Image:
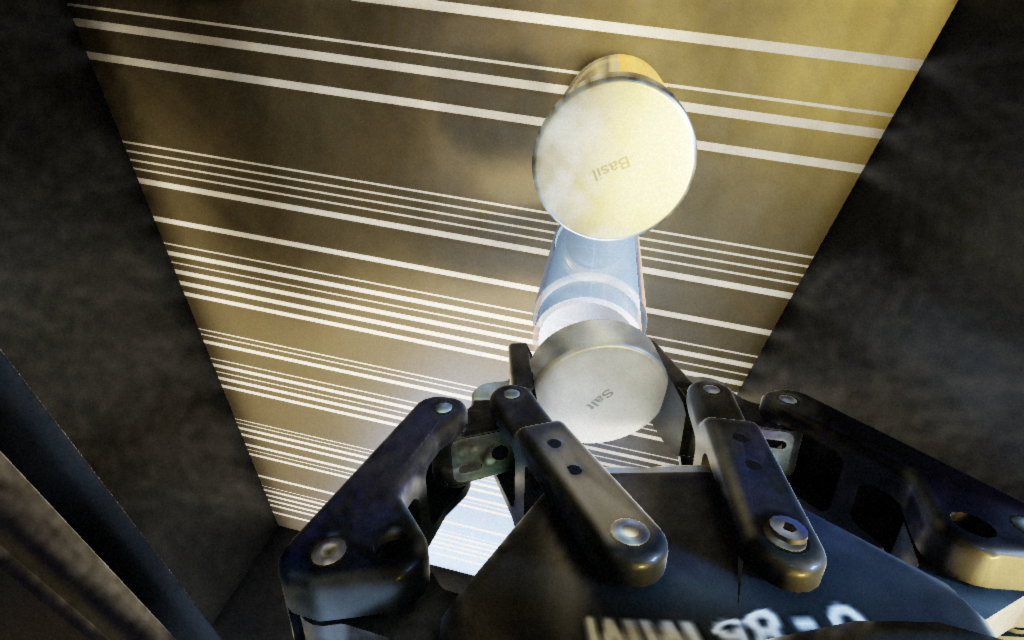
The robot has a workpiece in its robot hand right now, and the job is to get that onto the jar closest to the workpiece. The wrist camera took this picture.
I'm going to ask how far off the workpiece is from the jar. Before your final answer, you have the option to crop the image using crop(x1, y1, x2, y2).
crop(490, 240, 700, 450)
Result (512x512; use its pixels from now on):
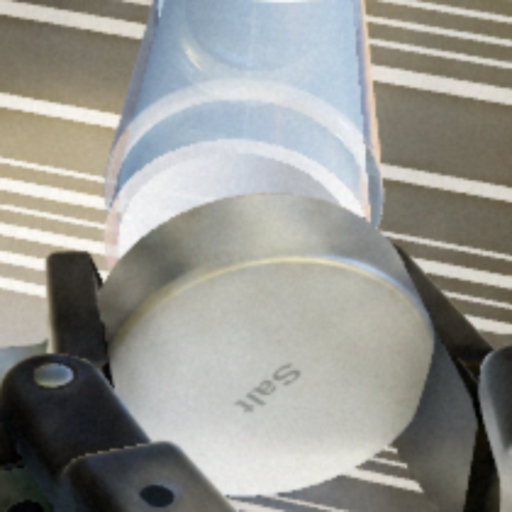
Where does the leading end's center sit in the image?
(248, 320)
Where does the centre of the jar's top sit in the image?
(239, 209)
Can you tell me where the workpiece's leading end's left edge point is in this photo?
(90, 329)
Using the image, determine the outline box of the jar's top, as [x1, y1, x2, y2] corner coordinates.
[106, 91, 378, 311]
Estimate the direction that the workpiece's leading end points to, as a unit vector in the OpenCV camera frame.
[-0.04, -0.57, 0.82]
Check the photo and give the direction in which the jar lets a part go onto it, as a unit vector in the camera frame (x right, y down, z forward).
[0.19, -0.56, 0.80]
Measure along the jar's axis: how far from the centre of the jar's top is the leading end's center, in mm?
22.7 mm
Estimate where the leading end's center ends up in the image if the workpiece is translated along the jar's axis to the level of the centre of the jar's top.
(255, 225)
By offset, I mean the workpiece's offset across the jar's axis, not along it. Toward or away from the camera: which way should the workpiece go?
Toward the camera
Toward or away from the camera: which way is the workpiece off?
Away from the camera
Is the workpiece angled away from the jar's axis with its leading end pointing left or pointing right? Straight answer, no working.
Left
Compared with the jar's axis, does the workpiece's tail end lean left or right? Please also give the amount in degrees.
13 degrees right
